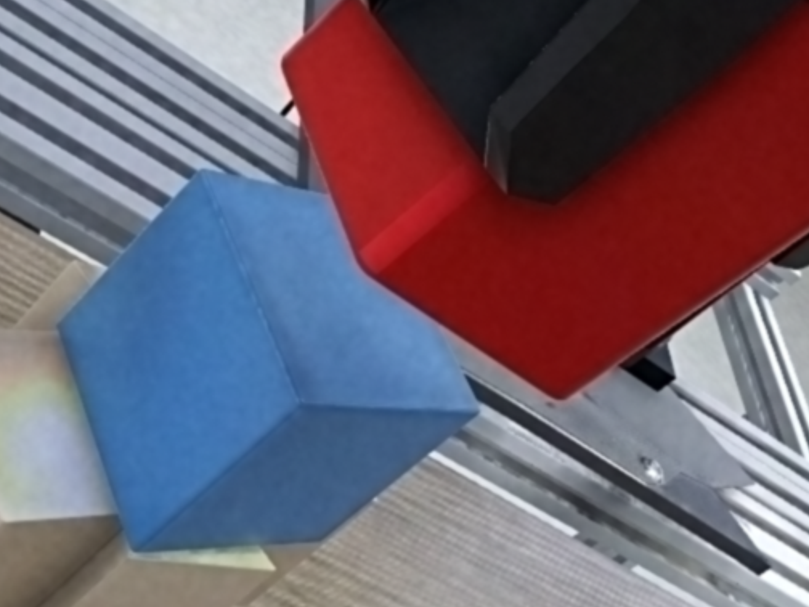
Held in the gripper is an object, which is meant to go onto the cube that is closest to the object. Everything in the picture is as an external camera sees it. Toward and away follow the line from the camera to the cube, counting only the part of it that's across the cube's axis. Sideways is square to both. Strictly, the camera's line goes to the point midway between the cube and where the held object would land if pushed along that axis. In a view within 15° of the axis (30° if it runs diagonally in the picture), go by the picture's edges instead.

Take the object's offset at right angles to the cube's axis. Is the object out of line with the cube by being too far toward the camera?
Yes

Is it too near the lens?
Yes

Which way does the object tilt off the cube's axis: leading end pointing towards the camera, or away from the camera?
Away

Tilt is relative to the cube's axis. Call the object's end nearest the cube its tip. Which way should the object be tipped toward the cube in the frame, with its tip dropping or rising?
dropping
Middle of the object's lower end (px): (458, 197)
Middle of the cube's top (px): (345, 291)
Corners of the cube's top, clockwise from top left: (197, 163), (381, 202), (487, 413), (300, 405)
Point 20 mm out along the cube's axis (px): (466, 179)
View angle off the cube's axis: 59°
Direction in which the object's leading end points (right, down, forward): [-0.66, 0.57, 0.48]
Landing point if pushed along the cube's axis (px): (304, 340)
